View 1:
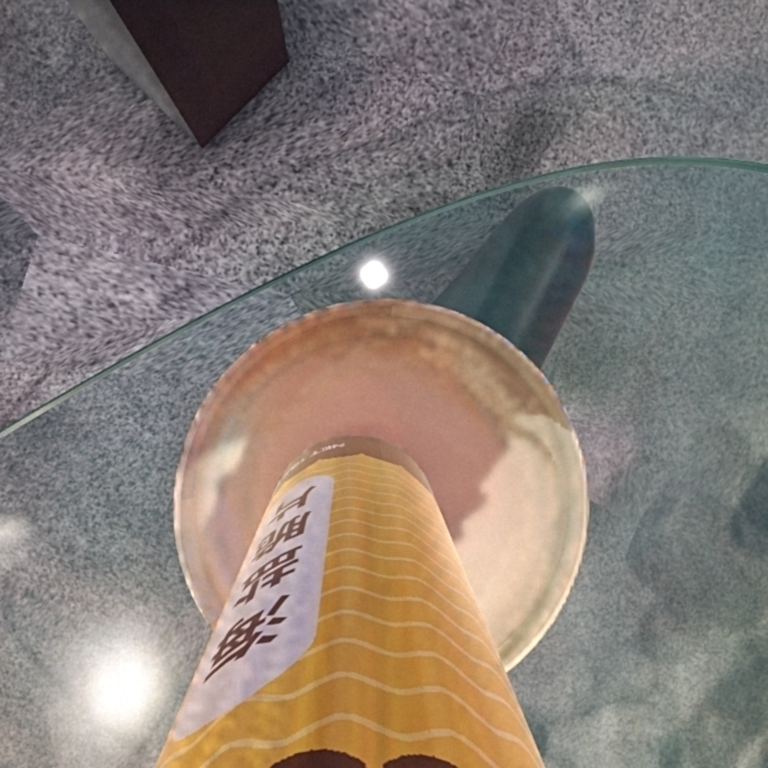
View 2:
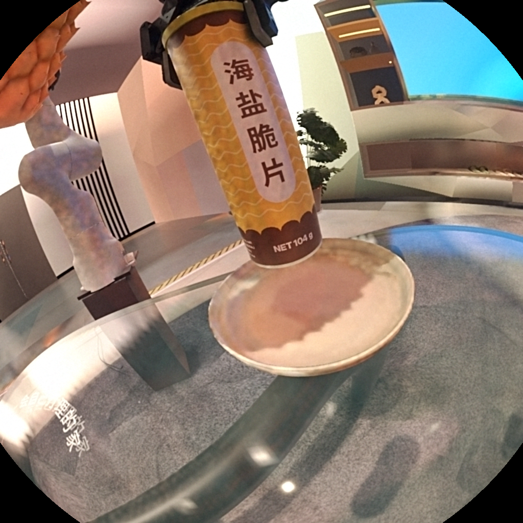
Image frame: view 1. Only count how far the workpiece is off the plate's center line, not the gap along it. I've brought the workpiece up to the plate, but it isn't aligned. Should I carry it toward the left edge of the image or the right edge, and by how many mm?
The right edge, 15 mm

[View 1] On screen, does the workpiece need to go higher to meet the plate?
No

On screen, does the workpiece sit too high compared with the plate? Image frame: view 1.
Yes

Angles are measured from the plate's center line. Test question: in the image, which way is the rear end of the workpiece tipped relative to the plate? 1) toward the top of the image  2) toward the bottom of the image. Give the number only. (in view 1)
2
